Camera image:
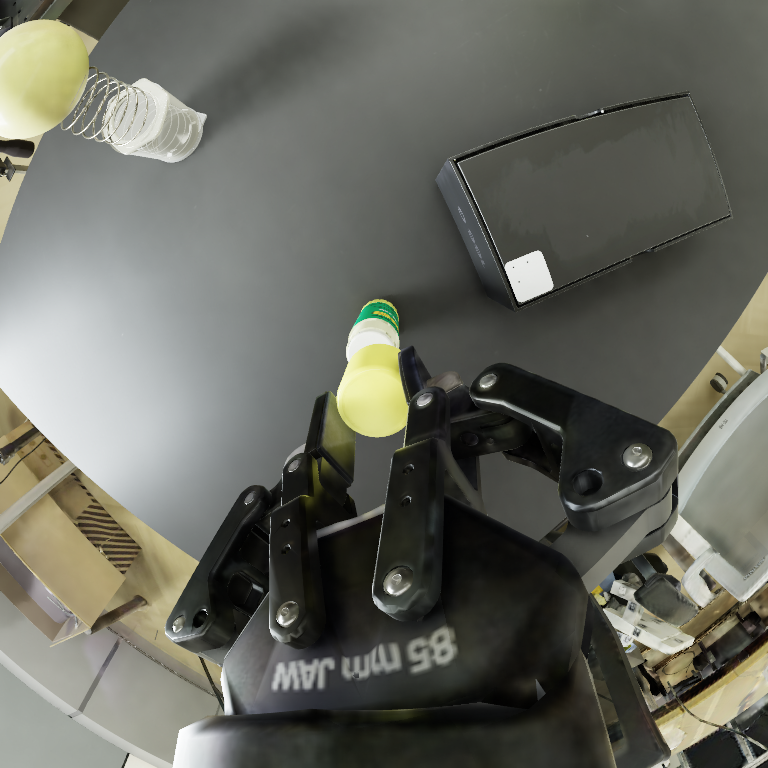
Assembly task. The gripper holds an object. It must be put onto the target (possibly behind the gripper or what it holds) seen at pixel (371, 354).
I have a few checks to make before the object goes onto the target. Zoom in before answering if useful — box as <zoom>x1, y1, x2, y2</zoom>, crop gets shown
<zoom>290, 290, 430, 430</zoom>
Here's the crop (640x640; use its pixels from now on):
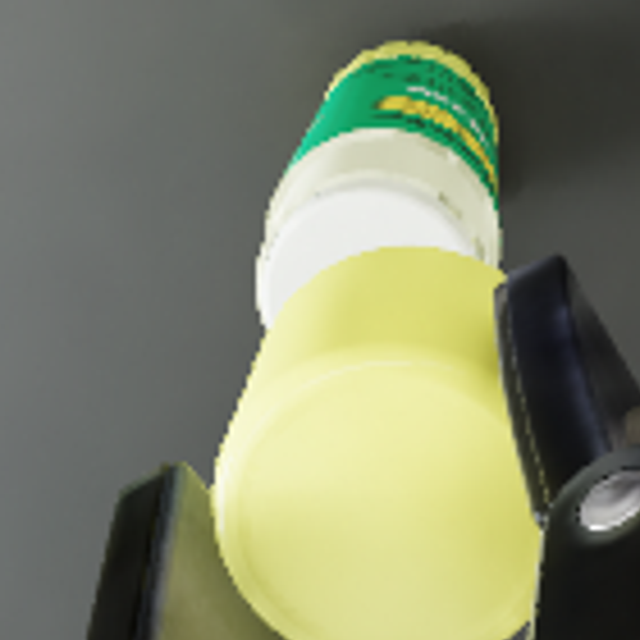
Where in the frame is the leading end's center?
(412,395)
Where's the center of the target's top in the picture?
(370,296)
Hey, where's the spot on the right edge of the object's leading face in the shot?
(567,421)
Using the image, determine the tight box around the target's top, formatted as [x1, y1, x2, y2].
[262, 189, 480, 400]
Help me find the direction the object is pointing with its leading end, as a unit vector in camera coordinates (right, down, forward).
[0.05, -0.38, 0.92]
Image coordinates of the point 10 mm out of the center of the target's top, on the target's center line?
(365,321)
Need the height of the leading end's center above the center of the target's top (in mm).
28
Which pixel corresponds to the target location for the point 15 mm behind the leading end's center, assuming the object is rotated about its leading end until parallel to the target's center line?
(406,447)
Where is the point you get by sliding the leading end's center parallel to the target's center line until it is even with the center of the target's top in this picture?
(421,316)
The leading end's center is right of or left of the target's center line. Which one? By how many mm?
6 mm right
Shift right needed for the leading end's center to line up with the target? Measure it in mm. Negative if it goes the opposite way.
-6
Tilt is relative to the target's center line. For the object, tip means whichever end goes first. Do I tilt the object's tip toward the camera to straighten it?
No.
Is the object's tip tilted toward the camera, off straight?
Yes.
